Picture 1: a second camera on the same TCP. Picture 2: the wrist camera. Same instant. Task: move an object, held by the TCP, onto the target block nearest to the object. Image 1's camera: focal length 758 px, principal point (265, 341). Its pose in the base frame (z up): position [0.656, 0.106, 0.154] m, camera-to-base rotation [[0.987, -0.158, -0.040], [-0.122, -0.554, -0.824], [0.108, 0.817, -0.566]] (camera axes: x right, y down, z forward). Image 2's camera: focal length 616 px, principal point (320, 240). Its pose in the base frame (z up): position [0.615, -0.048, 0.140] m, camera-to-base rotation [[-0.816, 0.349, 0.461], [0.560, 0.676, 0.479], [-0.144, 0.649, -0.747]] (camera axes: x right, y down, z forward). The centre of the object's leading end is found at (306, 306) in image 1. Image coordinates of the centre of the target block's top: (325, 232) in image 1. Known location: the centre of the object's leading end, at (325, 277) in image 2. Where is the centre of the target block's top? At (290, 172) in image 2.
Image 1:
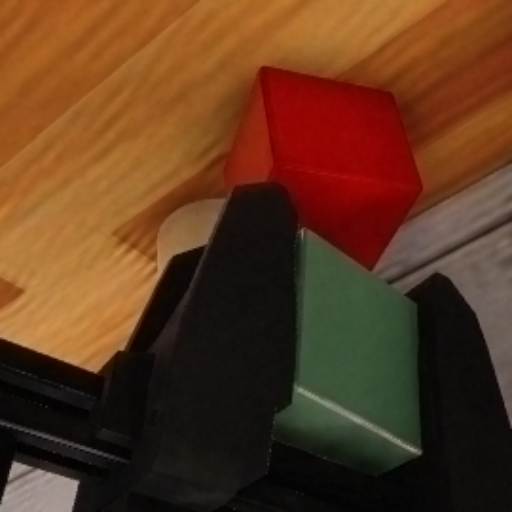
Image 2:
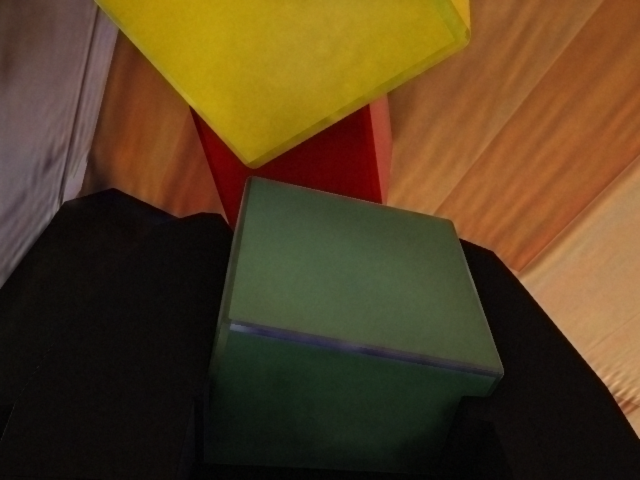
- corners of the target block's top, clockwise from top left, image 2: (184, 103), (365, 87), (385, 233), (231, 239)
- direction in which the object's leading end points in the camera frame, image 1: [0.07, -0.83, 0.56]
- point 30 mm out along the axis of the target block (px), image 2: (251, 295)
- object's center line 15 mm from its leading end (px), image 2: (327, 351)
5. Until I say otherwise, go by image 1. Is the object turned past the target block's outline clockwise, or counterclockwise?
clockwise
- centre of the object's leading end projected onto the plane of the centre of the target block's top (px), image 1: (290, 211)
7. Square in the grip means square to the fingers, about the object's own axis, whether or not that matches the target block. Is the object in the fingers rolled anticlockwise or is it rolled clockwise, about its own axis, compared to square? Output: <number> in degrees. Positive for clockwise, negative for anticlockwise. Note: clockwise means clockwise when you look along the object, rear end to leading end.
9
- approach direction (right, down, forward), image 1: [-0.11, -0.82, 0.57]
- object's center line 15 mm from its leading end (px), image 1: (302, 380)
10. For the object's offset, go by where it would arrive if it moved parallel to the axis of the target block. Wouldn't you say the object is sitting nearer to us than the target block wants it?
Yes
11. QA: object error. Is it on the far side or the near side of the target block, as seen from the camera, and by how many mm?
Near side, 7.7 mm
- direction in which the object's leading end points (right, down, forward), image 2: [-0.01, -0.58, 0.81]
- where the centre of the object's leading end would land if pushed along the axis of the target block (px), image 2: (343, 188)
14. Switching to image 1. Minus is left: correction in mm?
5.9 mm
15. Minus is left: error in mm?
-5.9 mm
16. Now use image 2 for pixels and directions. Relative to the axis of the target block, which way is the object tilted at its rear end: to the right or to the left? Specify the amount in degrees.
right, 7°
